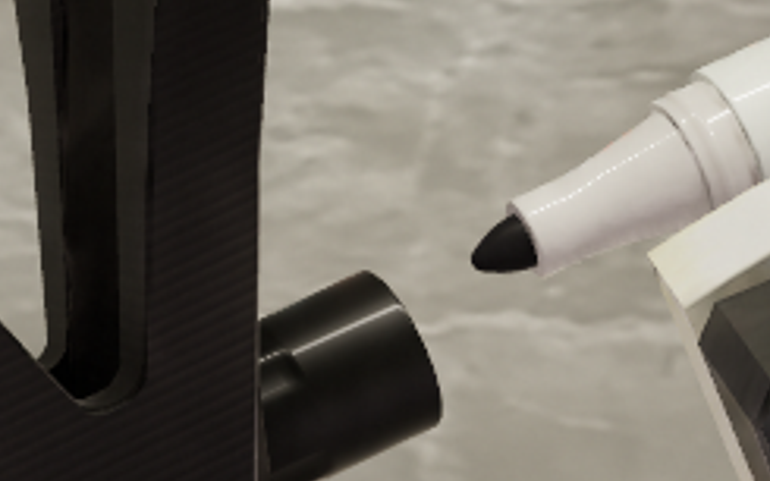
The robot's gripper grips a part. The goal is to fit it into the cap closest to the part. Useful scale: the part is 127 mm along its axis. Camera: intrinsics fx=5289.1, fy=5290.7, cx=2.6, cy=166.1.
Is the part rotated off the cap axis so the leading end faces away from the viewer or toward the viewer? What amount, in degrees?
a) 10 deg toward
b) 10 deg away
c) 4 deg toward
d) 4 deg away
d

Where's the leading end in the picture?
(471, 264)

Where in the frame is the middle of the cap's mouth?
(399, 348)

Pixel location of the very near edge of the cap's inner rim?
(419, 338)

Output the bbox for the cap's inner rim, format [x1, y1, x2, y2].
[361, 279, 437, 416]

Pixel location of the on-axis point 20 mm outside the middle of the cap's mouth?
(609, 247)

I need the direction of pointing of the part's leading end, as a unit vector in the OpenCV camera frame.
[-0.90, 0.40, -0.16]

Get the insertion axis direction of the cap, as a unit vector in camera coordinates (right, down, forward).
[-0.88, 0.41, -0.23]

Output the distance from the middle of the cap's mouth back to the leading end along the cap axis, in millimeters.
8.4

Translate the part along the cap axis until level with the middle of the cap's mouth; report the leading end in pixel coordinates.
(383, 306)
